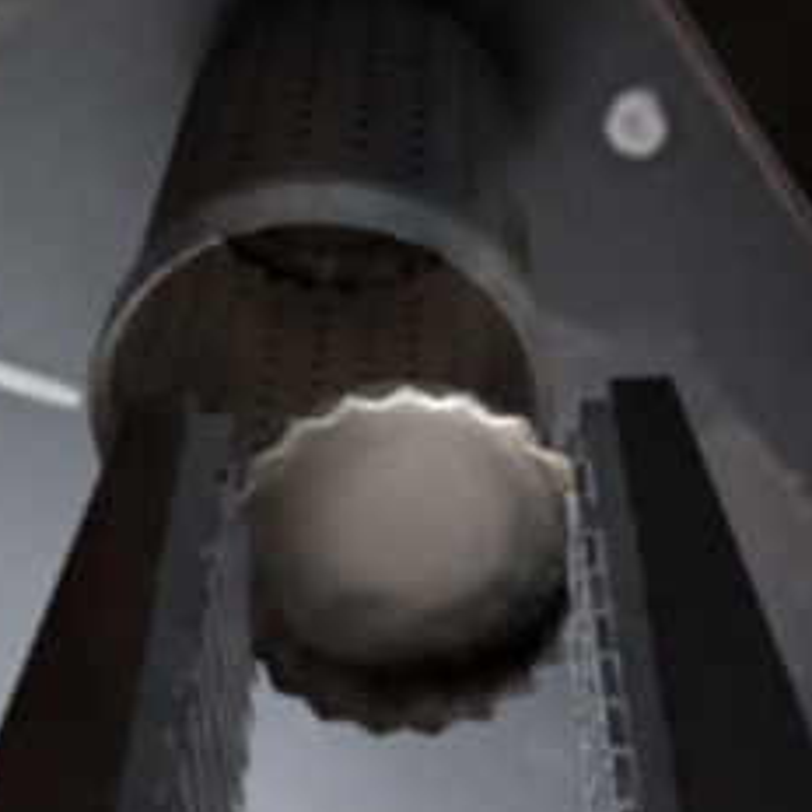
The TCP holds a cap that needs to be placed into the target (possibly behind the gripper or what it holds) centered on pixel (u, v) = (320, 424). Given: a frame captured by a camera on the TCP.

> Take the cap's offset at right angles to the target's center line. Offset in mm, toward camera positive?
-1.5 mm

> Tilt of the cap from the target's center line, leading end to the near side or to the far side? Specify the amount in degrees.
8° to the far side

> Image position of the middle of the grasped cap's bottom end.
(408, 528)

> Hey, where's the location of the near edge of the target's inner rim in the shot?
(330, 222)

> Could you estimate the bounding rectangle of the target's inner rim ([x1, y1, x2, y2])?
[92, 224, 547, 599]

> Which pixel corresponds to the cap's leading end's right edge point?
(576, 540)

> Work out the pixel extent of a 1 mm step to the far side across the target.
10.2

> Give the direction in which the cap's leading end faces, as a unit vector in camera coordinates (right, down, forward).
[0.02, -0.38, 0.93]

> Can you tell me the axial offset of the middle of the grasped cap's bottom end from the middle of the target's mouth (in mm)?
10.8

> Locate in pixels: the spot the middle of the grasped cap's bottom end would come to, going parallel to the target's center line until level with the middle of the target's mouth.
(411, 445)

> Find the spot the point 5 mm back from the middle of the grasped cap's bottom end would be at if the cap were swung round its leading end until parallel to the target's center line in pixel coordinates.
(407, 570)
